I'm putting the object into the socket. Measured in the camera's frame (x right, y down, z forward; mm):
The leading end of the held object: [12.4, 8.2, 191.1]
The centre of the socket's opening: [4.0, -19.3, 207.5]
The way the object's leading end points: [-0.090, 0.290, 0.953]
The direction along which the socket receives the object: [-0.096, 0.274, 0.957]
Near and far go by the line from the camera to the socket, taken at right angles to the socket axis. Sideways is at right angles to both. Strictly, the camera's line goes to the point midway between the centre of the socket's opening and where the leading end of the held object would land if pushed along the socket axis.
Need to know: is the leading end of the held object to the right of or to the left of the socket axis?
Right
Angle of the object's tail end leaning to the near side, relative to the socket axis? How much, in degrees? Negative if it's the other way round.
-1
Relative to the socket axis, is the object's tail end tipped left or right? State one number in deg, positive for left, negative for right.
1
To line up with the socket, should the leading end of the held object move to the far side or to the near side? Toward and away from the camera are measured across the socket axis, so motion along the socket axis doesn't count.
Far side
